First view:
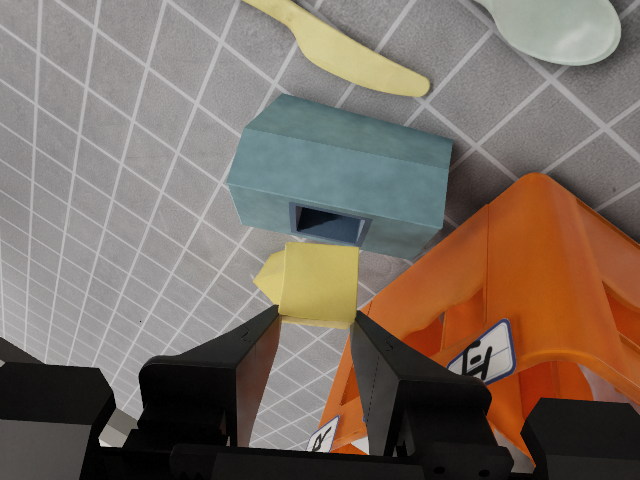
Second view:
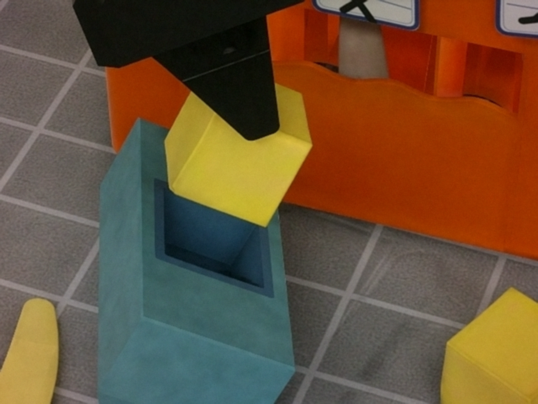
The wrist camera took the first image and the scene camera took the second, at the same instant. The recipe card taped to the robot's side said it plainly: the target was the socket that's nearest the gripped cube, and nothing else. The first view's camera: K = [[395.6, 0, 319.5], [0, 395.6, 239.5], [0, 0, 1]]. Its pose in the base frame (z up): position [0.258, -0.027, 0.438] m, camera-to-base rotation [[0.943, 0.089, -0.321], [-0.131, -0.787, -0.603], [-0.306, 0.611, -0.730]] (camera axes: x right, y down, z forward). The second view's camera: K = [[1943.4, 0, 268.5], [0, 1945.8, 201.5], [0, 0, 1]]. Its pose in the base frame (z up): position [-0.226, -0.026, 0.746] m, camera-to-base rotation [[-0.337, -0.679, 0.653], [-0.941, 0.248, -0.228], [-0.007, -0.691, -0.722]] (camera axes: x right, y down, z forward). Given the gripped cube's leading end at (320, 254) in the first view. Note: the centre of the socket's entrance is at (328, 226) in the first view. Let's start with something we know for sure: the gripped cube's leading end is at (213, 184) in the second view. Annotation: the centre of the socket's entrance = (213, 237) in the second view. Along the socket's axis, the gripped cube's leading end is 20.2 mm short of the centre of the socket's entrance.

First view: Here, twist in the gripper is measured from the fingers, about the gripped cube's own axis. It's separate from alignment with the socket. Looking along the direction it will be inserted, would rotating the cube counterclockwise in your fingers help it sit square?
Yes

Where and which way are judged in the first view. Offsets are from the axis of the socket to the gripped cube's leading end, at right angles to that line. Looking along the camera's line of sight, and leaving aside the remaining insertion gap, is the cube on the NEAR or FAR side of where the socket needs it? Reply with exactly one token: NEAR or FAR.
NEAR

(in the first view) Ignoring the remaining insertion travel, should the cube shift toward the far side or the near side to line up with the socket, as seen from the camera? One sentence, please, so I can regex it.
It should shift toward the far side.

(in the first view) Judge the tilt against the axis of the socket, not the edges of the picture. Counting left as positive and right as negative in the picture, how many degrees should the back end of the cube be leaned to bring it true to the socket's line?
8.4°

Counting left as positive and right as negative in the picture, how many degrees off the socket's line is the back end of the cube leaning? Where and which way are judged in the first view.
-8.4°
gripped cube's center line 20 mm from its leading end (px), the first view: (317, 293)
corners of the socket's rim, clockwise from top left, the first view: (295, 205), (365, 220), (356, 244), (296, 231)
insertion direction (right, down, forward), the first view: [0.20, -0.92, 0.34]
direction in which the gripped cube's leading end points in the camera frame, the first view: [0.06, -0.94, 0.35]
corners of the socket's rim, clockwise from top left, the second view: (162, 186), (258, 221), (264, 289), (164, 254)
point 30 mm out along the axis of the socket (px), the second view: (253, 170)
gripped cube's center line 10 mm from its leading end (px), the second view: (227, 159)
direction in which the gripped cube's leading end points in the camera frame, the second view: [-0.44, 0.81, 0.40]
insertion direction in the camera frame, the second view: [-0.45, 0.72, 0.52]
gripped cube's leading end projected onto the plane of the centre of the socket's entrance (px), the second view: (187, 229)
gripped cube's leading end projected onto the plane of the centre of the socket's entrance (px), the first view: (328, 219)
